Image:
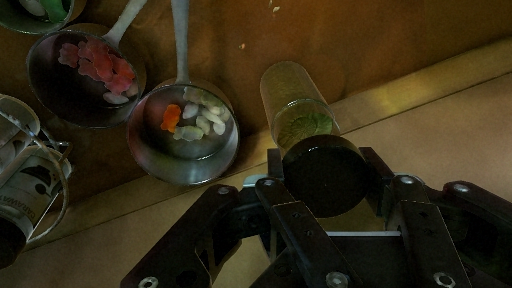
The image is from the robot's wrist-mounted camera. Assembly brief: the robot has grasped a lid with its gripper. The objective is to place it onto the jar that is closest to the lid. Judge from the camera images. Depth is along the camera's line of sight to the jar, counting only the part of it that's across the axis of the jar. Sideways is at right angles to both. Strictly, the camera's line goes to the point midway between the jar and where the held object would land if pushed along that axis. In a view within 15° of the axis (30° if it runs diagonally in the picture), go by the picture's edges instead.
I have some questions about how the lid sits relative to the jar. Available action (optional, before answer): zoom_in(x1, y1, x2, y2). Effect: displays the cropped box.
zoom_in(220, 110, 370, 260)
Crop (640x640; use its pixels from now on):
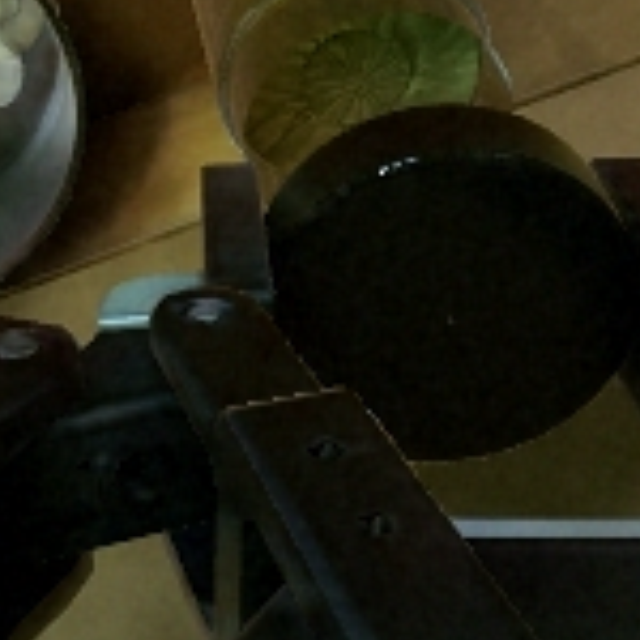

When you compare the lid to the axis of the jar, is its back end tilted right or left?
Left

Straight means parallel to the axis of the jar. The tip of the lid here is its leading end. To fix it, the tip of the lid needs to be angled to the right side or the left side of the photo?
It needs to be angled to the left side.

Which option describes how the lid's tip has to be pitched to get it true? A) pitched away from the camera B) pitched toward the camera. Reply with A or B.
B

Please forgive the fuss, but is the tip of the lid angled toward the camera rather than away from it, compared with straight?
No

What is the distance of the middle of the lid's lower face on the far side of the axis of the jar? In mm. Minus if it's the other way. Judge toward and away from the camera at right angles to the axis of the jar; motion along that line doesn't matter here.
-0.2
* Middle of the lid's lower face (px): (431, 262)
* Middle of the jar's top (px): (358, 86)
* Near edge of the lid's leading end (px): (371, 116)
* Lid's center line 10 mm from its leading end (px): (446, 308)
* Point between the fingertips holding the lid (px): (415, 225)
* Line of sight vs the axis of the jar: 35°
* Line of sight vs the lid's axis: 35°
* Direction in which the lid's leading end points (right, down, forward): [0.02, -0.47, 0.88]
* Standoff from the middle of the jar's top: 42.5 mm
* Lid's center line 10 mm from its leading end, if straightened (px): (454, 315)
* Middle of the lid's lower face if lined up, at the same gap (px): (434, 262)
